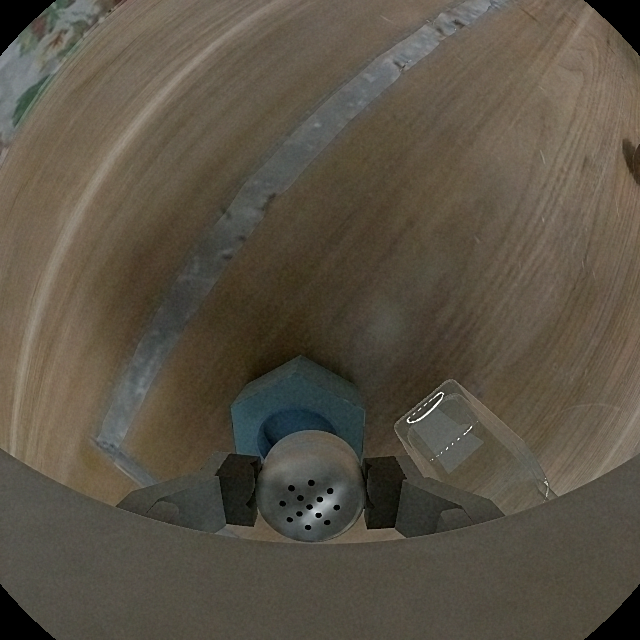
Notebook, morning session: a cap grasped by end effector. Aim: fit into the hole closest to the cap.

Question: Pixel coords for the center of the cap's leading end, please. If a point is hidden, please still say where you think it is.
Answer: (312,476)

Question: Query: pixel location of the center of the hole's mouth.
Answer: (297,444)

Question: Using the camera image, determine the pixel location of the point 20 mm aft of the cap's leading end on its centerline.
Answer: (309,502)

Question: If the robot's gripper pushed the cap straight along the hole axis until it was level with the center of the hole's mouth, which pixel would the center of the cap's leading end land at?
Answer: (314,439)

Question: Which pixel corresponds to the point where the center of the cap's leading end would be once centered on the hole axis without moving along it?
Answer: (291,481)

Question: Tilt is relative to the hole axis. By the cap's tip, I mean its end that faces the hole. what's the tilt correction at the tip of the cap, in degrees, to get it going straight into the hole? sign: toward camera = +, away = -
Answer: +16°

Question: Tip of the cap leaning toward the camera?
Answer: No

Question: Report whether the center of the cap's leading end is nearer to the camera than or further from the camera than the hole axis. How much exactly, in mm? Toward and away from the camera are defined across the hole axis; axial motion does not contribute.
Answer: nearer, 3.2 mm

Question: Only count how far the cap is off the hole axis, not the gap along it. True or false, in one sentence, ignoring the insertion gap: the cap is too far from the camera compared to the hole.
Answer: False, it is not too far from the camera.

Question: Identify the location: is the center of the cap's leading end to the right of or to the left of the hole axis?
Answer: right

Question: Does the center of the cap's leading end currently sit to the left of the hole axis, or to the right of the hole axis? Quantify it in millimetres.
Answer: right, 6.6 mm
